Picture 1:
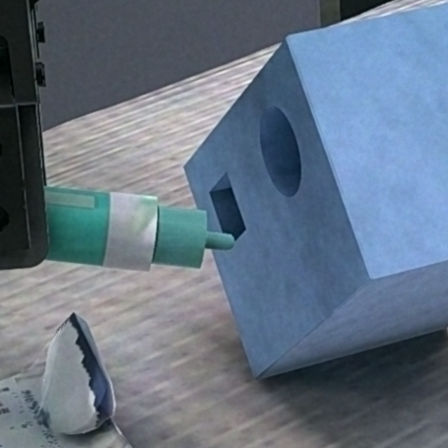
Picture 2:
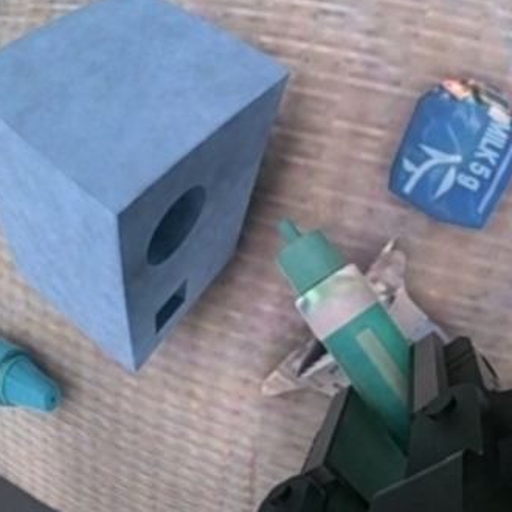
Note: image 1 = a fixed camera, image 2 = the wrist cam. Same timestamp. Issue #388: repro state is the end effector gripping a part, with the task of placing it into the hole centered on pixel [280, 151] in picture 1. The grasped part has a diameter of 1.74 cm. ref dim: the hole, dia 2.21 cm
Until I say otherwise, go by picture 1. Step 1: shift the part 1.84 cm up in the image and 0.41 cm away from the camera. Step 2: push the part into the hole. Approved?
No. Swing the part's back end 19° down in the image and 14° towards the camera, pivoting on its leading end. Then make that move, and push it straight in.
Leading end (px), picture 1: (235,243)
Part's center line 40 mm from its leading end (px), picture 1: (61,224)
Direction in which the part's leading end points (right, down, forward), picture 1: [0.98, 0.11, 0.19]
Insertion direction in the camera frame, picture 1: [0.88, -0.22, 0.41]
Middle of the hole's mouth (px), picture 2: (177,226)
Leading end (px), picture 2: (281,220)
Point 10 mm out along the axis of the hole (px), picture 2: (211,250)
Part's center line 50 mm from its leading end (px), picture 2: (398,388)
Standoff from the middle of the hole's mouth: 1.80 cm
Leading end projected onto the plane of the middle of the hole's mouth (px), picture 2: (223,181)
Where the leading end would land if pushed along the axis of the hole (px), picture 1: (304,226)

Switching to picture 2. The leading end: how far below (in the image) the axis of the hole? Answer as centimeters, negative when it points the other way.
-1.52
